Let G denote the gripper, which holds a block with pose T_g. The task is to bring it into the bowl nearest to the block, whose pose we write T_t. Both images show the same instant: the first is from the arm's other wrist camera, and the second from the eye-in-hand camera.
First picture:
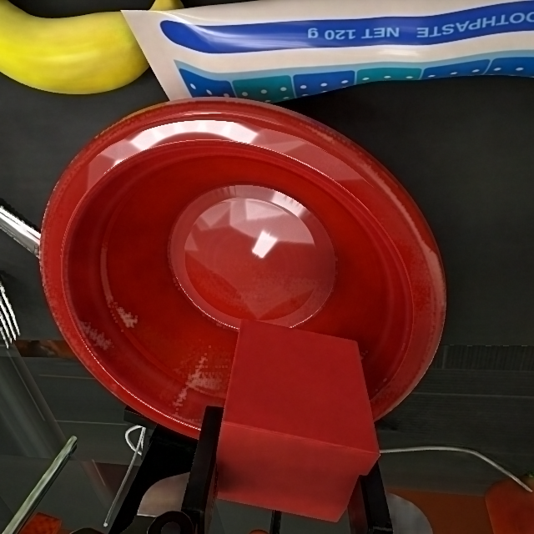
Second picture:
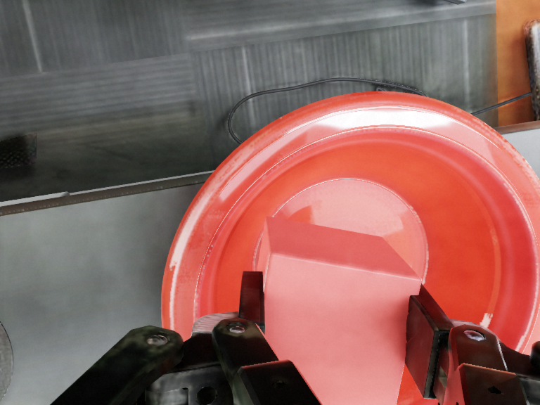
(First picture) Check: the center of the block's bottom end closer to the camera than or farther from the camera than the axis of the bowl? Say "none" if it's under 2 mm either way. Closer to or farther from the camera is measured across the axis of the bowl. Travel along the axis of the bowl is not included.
Farther
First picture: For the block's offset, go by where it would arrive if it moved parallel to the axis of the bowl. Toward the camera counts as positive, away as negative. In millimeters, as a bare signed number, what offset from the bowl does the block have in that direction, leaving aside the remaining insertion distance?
-9.4
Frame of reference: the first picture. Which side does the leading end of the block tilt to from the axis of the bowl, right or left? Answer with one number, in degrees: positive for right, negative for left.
-6
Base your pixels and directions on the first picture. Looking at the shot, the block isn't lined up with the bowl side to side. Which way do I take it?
Left
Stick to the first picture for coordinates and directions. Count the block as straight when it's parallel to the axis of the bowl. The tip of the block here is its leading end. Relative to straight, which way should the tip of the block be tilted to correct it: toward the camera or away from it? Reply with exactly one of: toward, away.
away
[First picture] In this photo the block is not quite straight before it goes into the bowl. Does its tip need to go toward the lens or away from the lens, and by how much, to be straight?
Away from the lens, 3°
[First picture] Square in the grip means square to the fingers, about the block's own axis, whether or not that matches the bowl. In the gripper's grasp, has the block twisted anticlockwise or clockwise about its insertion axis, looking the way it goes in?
Clockwise
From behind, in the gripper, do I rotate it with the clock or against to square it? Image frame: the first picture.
against
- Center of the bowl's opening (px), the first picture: (227, 320)
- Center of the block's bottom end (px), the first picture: (288, 368)
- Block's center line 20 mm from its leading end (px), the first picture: (287, 408)
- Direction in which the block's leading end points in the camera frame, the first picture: [0.07, -0.55, 0.83]
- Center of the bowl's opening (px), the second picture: (375, 307)
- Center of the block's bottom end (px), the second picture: (314, 282)
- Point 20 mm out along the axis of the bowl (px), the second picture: (392, 329)
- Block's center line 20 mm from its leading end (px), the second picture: (321, 300)
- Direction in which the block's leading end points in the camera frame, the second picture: [-0.04, -0.16, 0.99]
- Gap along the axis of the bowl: 7.1 mm
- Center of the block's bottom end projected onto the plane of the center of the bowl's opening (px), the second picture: (310, 276)
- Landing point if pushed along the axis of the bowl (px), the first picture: (290, 356)
